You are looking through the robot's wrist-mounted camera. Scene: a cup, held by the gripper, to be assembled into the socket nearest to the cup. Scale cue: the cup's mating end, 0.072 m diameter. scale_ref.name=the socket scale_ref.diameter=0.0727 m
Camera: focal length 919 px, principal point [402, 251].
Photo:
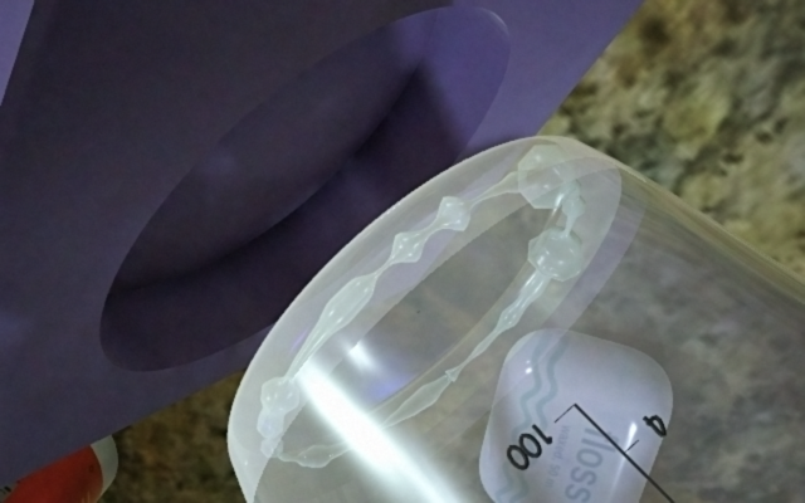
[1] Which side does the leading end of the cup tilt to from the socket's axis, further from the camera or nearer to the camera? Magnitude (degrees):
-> 8 degrees further
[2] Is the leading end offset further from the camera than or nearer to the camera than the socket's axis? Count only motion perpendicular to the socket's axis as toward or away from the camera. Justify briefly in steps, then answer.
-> Leading end at [411, 302], socket at [321, 204]
Gap along the axis ≈ 18.9 mm
Pushed straight in, it lands at [331, 210]
Its miss has a component of 10.7 px further from the camera
Scale that way ≈ 2.25 px/mm
Offset = 10.7 / 2.25 = 4.8 mm
So: Further
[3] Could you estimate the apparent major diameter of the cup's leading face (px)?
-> 449
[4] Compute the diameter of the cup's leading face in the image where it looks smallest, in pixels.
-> 158
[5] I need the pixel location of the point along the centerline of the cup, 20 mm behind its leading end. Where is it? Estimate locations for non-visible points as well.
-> [502, 403]
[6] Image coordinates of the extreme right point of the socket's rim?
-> [510, 39]
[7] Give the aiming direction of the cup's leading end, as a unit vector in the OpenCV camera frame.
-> [-0.63, -0.68, 0.39]
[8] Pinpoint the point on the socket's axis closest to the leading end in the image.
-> [405, 298]
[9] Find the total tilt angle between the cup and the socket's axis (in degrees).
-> 8
